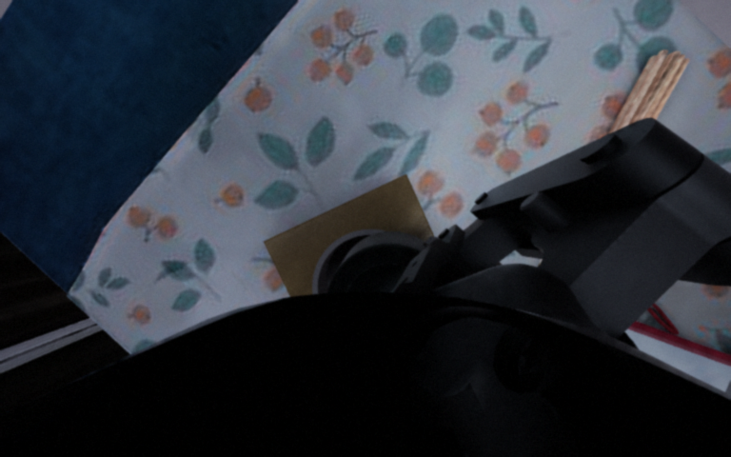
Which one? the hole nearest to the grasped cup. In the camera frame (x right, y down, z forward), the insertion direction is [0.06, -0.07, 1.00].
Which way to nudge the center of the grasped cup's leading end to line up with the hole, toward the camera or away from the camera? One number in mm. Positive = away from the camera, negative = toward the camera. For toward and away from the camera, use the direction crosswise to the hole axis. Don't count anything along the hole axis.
3

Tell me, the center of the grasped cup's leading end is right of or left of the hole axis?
right

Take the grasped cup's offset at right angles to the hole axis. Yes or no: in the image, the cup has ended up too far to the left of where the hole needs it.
No

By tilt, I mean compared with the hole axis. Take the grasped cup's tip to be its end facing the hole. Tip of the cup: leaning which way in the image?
Right

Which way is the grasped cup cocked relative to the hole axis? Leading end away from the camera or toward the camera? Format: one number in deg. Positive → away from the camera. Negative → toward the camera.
5

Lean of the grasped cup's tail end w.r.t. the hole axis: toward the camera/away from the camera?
toward

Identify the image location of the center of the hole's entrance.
[371, 288]

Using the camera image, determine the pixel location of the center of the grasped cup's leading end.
[391, 286]

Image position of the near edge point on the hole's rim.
[368, 234]

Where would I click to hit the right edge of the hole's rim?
[425, 287]

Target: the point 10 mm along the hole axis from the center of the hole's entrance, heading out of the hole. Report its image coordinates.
[370, 293]

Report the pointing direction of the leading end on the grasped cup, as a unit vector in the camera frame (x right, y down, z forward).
[0.14, 0.01, 0.99]

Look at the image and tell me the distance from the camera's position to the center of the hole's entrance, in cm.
16.8 cm

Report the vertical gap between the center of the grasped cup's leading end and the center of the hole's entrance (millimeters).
5

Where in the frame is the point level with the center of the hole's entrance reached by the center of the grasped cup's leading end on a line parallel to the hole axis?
[391, 284]
